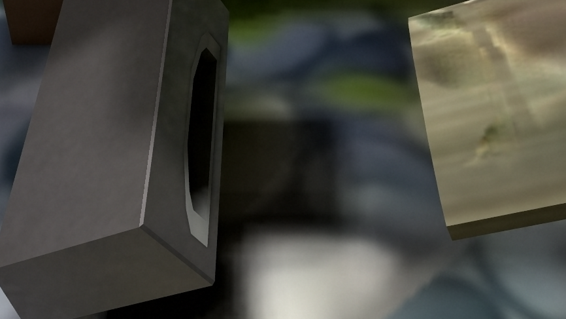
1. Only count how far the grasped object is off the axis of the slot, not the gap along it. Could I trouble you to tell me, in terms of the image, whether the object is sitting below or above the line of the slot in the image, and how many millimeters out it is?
Below, 11.6 mm

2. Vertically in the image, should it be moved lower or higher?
Higher

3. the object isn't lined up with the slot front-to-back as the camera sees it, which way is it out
forward, toward the camera

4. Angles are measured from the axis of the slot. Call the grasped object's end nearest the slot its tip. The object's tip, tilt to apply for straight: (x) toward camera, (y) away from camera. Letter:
y

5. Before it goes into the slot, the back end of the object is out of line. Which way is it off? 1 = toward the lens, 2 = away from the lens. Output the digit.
2

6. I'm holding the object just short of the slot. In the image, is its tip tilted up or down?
Up
